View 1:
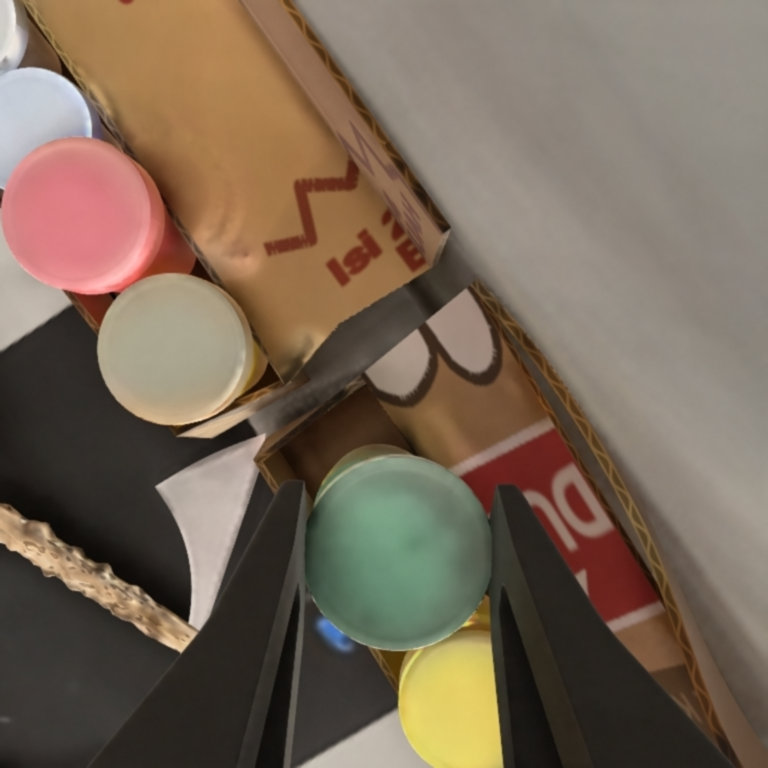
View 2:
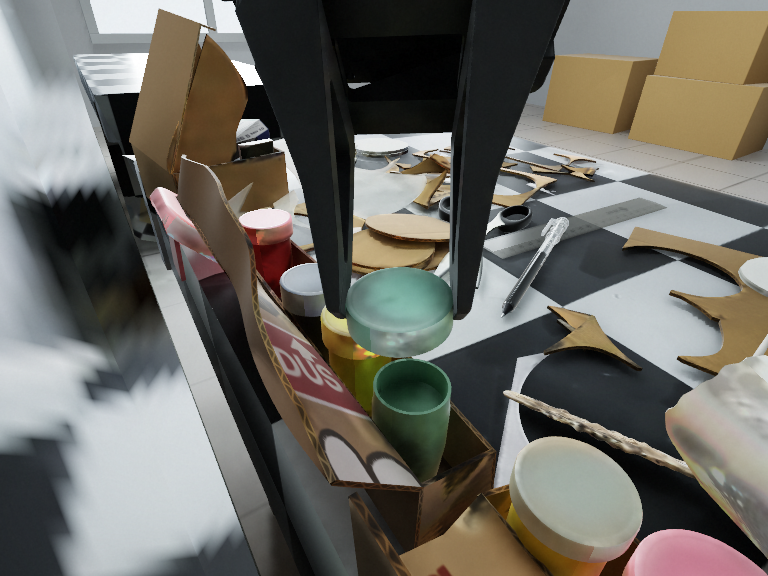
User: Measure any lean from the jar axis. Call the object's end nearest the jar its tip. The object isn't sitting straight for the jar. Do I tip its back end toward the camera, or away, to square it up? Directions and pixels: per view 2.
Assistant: Away
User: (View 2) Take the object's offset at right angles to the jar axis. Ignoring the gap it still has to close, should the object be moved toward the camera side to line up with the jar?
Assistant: No
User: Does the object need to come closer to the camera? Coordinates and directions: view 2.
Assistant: No.
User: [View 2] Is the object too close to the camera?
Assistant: Yes.
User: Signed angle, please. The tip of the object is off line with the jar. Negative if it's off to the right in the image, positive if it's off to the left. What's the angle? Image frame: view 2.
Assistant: -3.2°
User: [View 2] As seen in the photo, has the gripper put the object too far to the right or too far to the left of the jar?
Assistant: It has put it too far to the left.
